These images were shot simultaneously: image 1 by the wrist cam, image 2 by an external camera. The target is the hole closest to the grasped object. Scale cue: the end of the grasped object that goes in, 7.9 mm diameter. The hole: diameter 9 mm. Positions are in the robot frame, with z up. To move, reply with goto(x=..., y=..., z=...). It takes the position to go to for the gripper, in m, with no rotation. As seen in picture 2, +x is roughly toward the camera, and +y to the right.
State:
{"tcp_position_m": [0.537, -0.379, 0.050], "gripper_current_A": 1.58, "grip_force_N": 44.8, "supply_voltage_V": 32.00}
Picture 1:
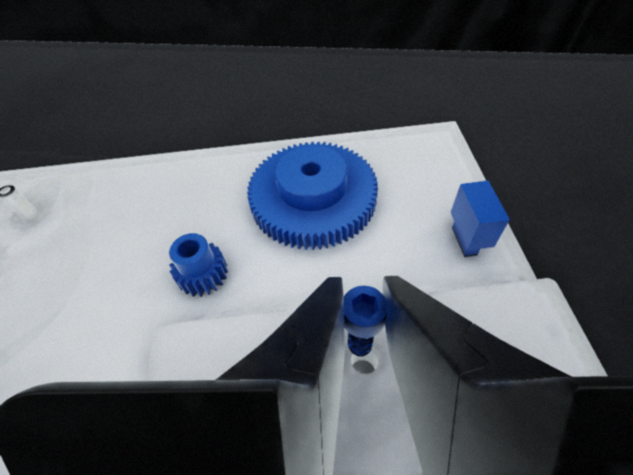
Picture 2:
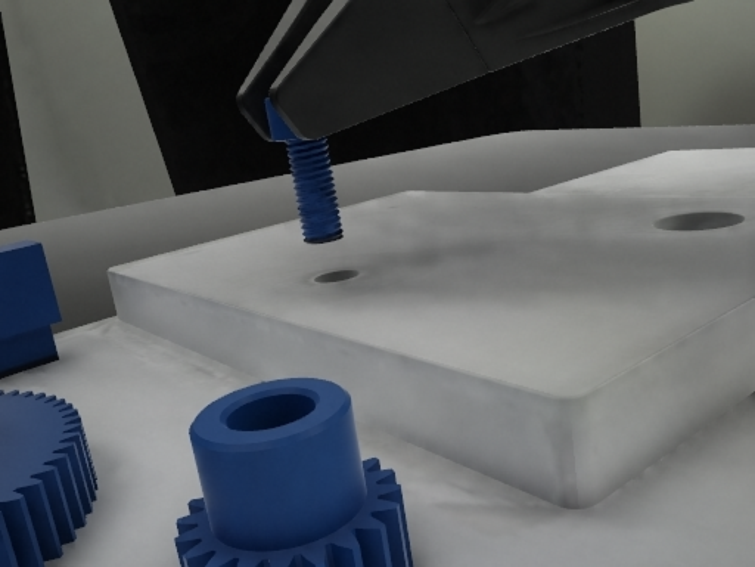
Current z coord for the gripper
0.050 m
